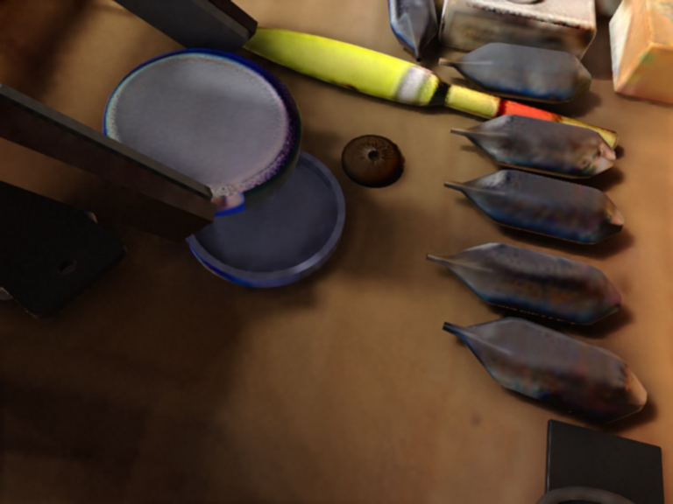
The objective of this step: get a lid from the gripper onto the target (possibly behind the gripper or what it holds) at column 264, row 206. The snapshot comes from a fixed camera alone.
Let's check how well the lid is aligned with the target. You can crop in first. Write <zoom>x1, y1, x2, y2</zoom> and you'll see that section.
<zoom>20, 0, 430, 410</zoom>
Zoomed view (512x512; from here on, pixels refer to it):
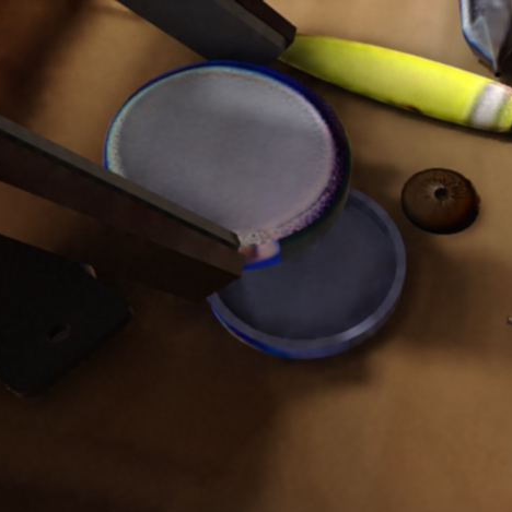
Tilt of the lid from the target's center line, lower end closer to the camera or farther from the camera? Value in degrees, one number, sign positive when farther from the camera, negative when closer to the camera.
3
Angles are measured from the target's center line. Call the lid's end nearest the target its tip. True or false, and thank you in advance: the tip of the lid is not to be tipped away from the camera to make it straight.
True
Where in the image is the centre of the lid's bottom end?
(233, 169)
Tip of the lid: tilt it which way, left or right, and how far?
4° to the right
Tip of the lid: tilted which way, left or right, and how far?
4° to the left
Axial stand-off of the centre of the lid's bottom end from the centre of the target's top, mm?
20 mm
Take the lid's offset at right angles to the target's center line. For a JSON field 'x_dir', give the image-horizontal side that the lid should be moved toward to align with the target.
right
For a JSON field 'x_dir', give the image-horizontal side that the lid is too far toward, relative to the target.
left
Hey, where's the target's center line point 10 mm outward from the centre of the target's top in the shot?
(302, 230)
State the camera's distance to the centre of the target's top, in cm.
15.3 cm
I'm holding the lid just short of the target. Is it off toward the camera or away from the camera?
It's off away from the camera.
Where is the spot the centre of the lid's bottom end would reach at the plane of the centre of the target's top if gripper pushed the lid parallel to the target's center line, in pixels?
(243, 228)
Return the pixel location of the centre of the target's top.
(304, 257)
